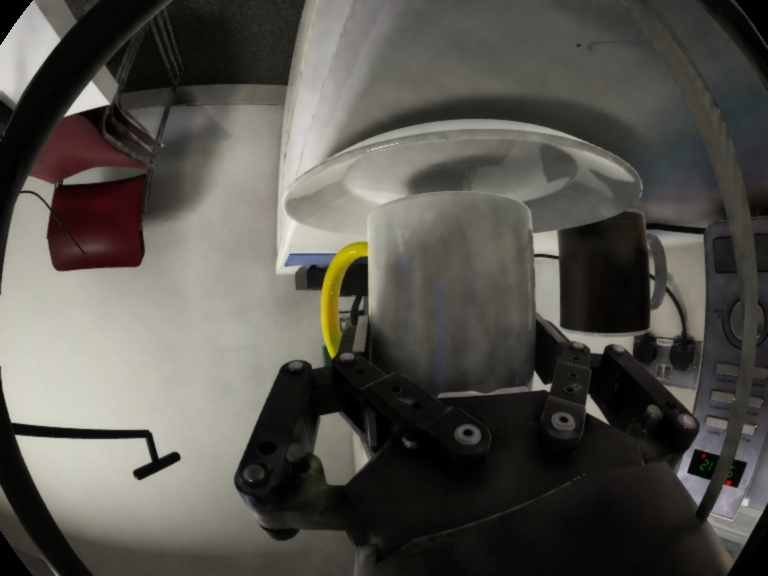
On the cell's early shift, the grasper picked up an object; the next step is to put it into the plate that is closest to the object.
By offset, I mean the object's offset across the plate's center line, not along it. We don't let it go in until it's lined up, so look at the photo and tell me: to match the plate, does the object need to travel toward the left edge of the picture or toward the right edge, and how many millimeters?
Toward the right edge, 7.6 mm
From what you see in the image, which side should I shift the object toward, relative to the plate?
The right
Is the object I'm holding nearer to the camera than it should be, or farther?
It's nearer than it should be.
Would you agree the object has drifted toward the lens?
Yes
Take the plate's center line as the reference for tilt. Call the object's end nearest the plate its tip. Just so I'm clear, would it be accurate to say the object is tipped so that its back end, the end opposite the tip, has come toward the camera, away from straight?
Yes
